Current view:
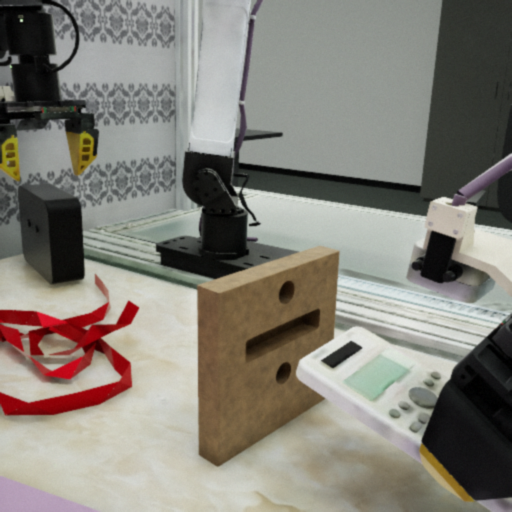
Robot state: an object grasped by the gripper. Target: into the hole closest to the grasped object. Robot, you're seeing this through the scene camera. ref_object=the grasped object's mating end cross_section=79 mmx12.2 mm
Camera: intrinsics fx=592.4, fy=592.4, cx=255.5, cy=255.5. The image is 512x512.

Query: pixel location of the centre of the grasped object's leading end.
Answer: (326, 347)

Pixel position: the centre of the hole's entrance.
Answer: (285, 333)

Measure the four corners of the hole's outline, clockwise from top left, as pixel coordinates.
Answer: (245, 340), (320, 307), (319, 328), (245, 364)

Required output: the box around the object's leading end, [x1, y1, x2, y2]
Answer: [293, 324, 355, 373]

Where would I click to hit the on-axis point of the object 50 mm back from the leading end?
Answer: (388, 386)

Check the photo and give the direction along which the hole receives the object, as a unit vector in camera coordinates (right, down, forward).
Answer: [-0.74, -0.22, 0.64]

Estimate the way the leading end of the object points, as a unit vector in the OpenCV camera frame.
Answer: [-0.75, -0.43, 0.51]

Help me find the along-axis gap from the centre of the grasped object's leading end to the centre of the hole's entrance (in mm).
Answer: 37.2 mm

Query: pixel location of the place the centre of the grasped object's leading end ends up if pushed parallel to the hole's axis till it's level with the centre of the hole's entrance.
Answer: (284, 331)

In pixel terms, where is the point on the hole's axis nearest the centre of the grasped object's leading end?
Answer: (326, 350)

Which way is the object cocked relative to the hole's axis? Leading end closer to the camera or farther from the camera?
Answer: closer

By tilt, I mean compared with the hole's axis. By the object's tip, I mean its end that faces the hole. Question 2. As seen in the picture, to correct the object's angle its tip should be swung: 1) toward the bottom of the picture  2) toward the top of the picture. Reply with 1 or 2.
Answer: 1
